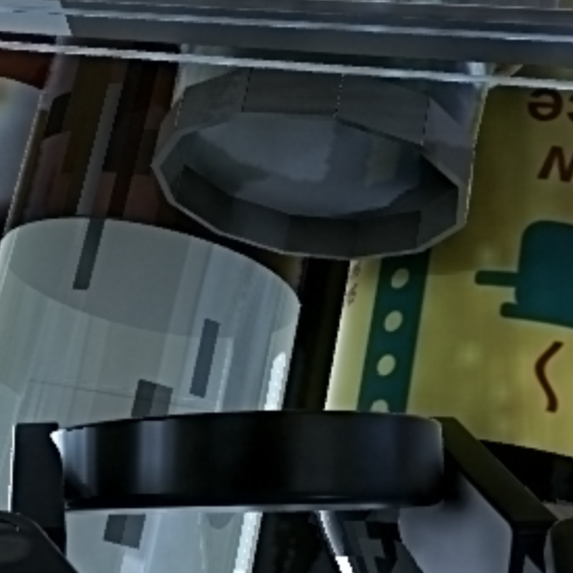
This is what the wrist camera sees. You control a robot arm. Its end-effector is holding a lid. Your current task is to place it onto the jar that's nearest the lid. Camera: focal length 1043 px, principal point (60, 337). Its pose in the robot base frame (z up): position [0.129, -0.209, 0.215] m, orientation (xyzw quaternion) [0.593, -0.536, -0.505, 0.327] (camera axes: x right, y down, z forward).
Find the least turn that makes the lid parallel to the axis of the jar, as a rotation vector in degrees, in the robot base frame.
[-15, 7, 0]
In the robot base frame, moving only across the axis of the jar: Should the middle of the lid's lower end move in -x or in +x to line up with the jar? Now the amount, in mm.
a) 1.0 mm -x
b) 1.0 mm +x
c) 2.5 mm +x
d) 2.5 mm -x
d
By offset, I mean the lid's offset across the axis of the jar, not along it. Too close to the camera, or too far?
Too close.
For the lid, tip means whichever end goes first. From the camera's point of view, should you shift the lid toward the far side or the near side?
The far side
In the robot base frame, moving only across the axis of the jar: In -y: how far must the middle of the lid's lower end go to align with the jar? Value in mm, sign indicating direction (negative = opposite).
2.7
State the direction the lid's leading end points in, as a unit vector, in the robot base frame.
[0.13, 0.25, -0.96]
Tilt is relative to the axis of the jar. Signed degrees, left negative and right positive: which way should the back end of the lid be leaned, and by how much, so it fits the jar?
-14°
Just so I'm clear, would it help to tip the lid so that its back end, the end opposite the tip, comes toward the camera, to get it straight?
Yes
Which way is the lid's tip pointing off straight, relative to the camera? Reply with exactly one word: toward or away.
toward
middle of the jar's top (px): (304, 196)
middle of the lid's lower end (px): (238, 431)
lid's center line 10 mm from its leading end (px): (241, 496)
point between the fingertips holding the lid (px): (226, 466)
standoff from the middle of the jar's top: 42.5 mm
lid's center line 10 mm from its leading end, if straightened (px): (225, 493)
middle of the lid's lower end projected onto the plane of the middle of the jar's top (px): (290, 186)
